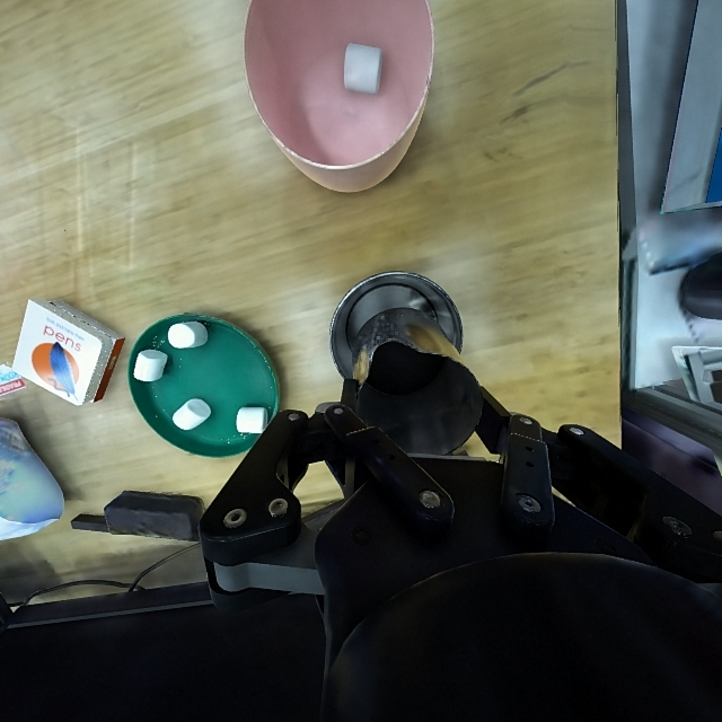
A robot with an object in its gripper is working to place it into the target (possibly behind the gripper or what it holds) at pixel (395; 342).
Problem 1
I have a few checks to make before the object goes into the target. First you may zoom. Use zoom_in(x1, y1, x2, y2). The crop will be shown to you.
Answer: zoom_in(290, 210, 550, 470)
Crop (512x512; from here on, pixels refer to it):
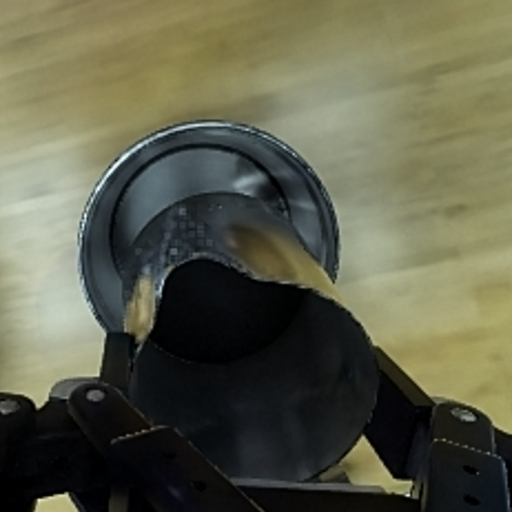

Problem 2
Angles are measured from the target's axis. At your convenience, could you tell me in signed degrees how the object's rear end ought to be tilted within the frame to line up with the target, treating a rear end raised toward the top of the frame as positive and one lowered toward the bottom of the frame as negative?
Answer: +6°

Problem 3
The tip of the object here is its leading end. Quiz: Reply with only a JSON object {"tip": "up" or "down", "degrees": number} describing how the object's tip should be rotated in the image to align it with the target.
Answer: {"tip": "down", "degrees": 6}

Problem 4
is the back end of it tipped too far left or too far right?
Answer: right

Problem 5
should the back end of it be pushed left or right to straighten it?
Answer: left

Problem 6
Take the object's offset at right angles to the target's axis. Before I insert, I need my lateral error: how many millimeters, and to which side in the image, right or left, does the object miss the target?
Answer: 4 mm, right

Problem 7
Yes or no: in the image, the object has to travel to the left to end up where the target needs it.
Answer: Yes

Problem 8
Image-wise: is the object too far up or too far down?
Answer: Too far down

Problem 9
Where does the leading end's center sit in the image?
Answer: x=216, y=285

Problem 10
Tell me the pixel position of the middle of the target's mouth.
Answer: x=206, y=259

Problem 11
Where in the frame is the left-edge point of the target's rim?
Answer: x=81, y=258

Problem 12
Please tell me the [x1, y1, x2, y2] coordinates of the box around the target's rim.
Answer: [81, 127, 334, 375]

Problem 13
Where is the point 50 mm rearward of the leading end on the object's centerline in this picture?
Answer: x=232, y=338

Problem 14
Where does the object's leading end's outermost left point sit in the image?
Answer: x=122, y=284

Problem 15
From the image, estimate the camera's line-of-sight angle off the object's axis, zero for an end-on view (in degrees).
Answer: 22°

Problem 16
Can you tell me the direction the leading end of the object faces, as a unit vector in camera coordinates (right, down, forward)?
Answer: [0.02, -0.38, 0.92]

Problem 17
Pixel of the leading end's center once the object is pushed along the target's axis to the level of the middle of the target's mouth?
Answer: x=214, y=280

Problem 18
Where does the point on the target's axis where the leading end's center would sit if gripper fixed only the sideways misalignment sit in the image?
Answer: x=207, y=263
